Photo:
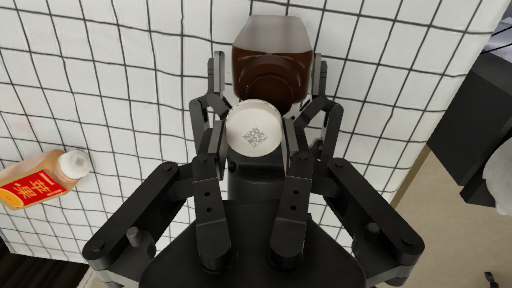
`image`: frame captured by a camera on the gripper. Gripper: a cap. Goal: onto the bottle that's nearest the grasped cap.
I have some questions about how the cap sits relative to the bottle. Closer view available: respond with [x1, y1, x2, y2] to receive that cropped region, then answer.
[200, 50, 340, 190]
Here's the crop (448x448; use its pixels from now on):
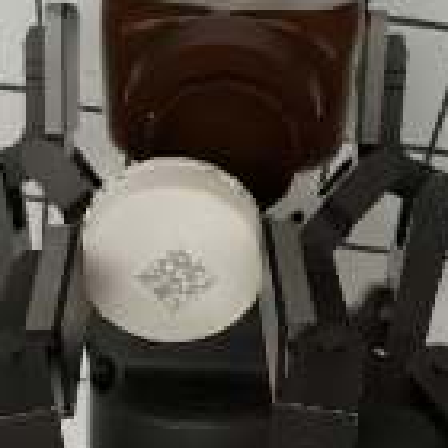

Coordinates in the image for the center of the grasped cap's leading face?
(173, 238)

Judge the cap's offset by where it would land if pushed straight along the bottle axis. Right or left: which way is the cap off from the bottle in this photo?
It's off to the left.

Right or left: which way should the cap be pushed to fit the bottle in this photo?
It should be pushed to the right.

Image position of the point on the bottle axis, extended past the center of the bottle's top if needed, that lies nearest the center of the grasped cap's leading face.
(221, 167)

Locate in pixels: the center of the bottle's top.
(221, 155)

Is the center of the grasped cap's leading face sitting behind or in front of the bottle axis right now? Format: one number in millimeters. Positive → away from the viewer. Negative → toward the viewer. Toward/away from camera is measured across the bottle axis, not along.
+17.9

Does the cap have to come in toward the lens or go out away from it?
in

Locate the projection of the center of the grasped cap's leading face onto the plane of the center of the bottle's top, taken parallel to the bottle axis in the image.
(174, 225)

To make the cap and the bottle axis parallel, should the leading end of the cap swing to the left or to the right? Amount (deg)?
right, 3.3°

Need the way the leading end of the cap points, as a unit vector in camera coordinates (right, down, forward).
[0.01, -0.58, 0.81]

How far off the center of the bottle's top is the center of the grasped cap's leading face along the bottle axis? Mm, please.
5.4 mm

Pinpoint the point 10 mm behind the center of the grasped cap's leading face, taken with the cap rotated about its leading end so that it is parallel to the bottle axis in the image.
(169, 262)

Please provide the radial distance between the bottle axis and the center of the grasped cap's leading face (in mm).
19.8 mm
